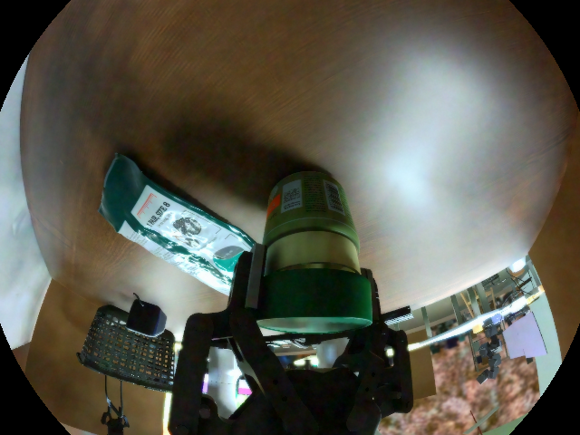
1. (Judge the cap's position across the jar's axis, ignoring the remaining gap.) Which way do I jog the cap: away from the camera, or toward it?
away

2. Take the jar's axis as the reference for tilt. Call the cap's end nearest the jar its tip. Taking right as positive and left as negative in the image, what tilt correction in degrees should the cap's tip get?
-3.0°

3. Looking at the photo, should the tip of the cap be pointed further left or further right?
It should be pointed further left.

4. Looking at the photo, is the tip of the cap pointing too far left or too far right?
It's pointing too far right.

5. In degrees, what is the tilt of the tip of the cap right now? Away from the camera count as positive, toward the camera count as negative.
-5.2°
